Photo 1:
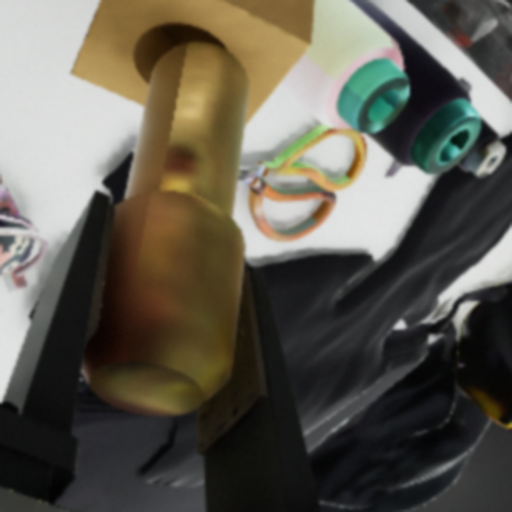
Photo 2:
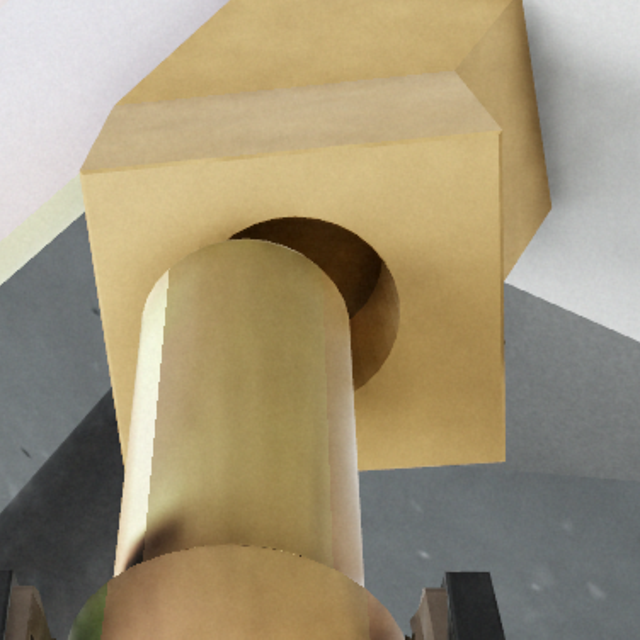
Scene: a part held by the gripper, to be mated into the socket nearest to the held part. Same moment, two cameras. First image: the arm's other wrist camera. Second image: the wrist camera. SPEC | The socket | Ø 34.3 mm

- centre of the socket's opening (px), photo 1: x=182, y=63
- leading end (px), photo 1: x=200, y=81
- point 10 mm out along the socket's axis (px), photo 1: x=176, y=83
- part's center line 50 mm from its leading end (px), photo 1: x=183, y=184
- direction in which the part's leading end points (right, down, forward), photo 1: [0.13, -0.68, 0.72]
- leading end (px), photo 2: x=245, y=322
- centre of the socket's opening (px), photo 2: x=293, y=316
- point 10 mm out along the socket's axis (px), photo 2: x=295, y=341
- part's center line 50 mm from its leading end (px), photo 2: x=239, y=540
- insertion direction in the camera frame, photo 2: [0.08, -0.38, 0.92]
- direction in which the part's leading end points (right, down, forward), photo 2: [0.07, -0.53, 0.85]
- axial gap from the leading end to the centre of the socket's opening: 3.3 mm
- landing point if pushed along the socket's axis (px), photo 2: x=245, y=314
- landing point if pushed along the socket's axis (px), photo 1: x=202, y=75
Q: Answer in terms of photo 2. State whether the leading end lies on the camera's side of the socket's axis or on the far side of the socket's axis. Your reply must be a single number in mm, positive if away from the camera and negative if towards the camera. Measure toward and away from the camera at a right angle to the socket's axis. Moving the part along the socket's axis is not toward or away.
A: -0.4
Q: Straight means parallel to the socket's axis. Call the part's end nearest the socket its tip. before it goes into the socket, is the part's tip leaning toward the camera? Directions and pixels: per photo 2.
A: yes
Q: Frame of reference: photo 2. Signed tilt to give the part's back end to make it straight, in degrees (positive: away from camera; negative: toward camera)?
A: -10°
